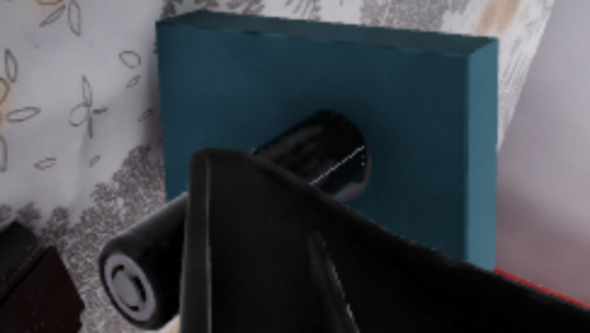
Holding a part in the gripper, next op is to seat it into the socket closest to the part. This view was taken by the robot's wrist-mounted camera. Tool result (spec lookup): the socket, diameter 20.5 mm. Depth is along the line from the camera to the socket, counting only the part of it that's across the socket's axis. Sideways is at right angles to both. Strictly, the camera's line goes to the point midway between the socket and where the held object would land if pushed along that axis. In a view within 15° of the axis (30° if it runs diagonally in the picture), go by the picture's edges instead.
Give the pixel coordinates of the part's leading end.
[337, 144]
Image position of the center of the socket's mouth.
[329, 156]
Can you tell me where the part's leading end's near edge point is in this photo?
[361, 129]
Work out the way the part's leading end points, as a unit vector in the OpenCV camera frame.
[0.64, -0.28, 0.71]
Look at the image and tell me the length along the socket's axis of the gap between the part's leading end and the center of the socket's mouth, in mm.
4 mm
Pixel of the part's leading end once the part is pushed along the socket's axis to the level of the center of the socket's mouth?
[345, 139]
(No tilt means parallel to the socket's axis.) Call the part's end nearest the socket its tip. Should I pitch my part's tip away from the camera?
Yes.
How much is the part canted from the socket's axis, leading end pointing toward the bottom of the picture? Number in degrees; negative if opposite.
-2
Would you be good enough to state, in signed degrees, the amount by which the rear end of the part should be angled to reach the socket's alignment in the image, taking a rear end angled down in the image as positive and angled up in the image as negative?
-2°
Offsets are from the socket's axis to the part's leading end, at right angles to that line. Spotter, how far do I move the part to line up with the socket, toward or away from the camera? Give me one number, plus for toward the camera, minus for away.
-7 mm
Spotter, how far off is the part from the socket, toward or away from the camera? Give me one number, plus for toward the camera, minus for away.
+7 mm
